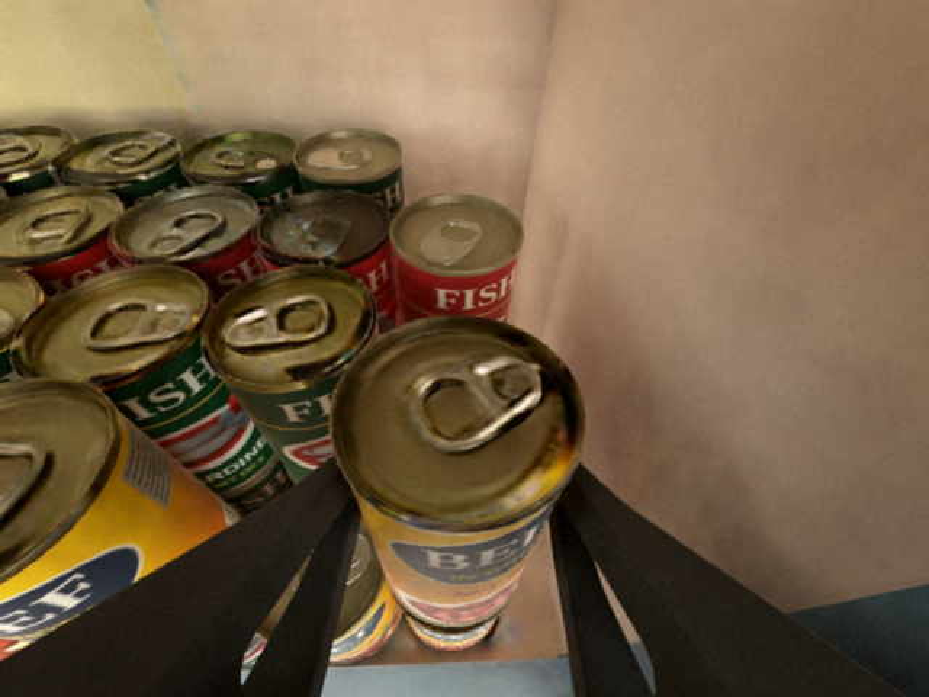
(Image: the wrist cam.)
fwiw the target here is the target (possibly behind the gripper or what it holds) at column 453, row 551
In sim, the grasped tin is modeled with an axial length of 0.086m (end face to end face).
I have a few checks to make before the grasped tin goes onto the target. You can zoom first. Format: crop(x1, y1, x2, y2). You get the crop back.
crop(230, 267, 660, 697)
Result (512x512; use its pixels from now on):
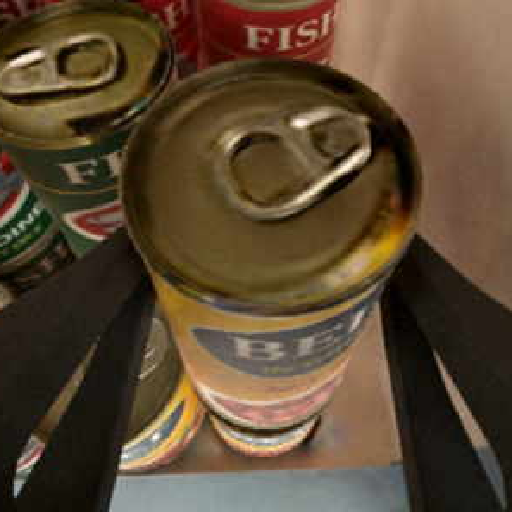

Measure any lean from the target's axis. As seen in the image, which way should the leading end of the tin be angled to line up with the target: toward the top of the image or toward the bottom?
top

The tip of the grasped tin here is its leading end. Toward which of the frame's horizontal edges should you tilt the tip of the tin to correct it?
Toward the top edge

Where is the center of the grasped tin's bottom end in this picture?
(266, 325)

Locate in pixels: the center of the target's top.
(266, 338)

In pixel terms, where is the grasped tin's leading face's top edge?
(268, 244)

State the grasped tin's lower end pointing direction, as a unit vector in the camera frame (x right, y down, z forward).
[-0.03, 0.68, 0.73]

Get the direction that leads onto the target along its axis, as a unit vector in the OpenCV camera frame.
[-0.03, 0.64, 0.77]

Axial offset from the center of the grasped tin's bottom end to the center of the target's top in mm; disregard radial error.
Can't tell exactly when looking along the axis: about 0 to 18 mm. A side view would settle it.

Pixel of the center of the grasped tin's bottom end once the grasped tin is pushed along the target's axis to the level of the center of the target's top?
(266, 338)

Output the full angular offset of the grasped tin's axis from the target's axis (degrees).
3°
